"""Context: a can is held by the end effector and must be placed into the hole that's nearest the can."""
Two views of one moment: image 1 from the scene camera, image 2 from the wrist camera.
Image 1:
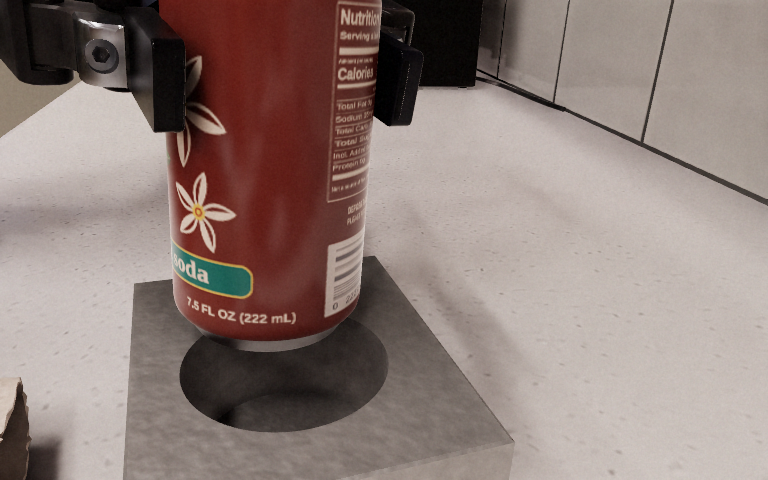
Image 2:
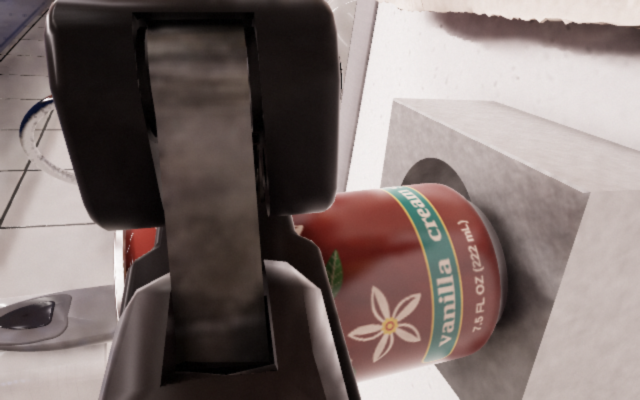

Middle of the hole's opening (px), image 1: (286, 360)
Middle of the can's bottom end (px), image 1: (268, 313)
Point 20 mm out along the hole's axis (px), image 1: (284, 300)
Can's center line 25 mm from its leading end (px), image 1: (270, 242)
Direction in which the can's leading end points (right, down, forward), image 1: [-0.08, 0.93, 0.37]
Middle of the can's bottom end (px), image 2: (461, 264)
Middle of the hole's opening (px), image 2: (430, 234)
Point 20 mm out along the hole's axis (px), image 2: (382, 238)
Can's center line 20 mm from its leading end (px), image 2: (409, 273)
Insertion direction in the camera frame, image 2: [0.95, -0.04, 0.31]
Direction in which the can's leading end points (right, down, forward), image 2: [0.94, -0.10, 0.31]
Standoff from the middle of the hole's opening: 1.7 mm
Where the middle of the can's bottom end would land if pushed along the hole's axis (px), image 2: (466, 263)
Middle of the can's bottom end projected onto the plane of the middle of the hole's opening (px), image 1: (269, 318)
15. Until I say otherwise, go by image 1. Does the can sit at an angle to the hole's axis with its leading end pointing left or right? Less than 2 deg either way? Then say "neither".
Left
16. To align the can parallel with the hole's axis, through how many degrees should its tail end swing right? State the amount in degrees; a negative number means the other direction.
-3
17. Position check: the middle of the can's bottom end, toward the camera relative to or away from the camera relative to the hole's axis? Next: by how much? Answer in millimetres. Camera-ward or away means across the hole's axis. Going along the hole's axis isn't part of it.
23.5 mm away
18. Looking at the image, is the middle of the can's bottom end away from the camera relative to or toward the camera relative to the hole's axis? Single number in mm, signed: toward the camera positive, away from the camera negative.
-23.5
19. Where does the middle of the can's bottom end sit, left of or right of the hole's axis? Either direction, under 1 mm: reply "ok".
Left
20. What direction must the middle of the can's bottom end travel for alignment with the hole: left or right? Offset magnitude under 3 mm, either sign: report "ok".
Right
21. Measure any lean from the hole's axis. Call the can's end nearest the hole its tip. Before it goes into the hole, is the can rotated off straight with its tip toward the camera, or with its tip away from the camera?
It's rotated with its tip toward the camera.
